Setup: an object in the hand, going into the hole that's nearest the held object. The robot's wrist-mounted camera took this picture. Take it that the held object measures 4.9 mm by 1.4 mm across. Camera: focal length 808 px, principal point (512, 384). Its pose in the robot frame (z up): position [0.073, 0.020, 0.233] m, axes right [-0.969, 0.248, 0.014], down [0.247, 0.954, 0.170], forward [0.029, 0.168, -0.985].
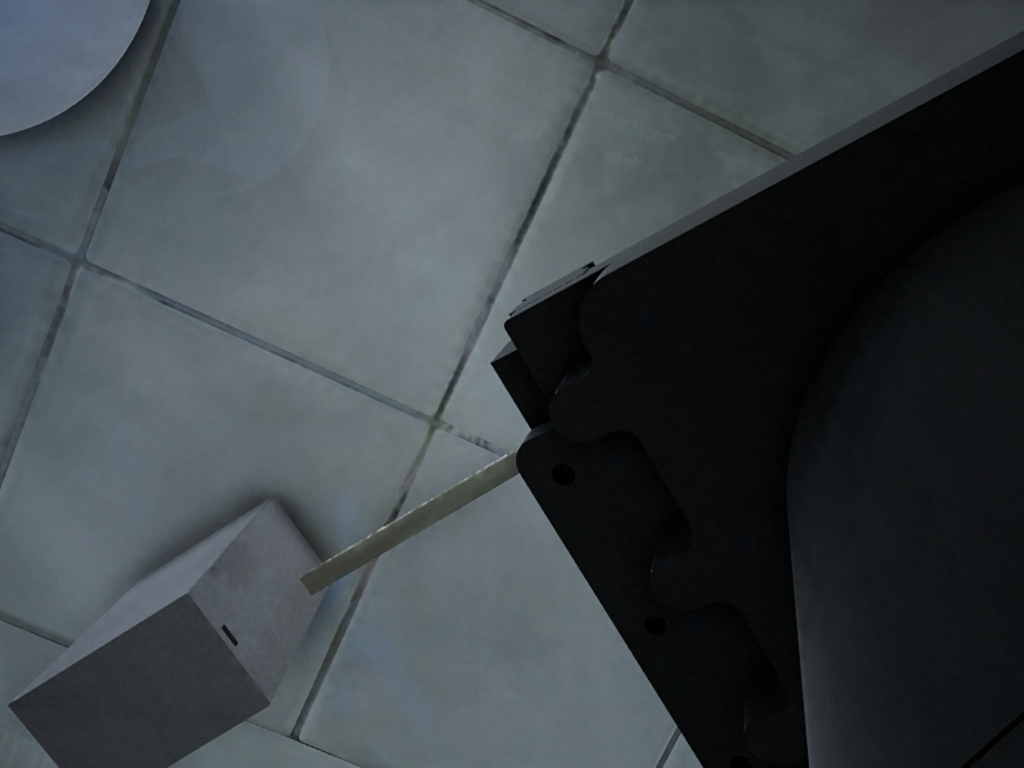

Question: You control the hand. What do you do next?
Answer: Move the object 1.9 mm away from the camera. Then slide it straight in.
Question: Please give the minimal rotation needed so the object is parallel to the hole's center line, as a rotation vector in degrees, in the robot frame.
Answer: [0, 1, 1]
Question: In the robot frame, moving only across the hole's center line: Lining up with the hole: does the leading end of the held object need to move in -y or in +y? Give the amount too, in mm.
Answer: +y, 0.9 mm
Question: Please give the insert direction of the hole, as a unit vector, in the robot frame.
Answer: [0.95, 0.31, 0.00]
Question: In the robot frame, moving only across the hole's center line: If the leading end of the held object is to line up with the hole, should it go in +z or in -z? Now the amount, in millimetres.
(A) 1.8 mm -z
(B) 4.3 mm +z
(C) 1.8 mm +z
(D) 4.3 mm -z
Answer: A
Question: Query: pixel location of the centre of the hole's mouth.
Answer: (229, 635)
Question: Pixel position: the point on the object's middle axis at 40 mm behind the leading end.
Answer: (461, 494)
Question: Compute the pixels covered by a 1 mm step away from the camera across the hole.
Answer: 2.4
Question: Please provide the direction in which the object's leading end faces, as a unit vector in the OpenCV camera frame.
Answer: [-0.86, 0.51, 0.05]
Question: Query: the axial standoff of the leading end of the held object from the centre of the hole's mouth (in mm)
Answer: 21.9 mm
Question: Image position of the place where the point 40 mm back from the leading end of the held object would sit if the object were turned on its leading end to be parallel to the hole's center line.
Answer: (458, 491)
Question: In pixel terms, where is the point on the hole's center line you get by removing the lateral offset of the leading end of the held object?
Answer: (310, 585)
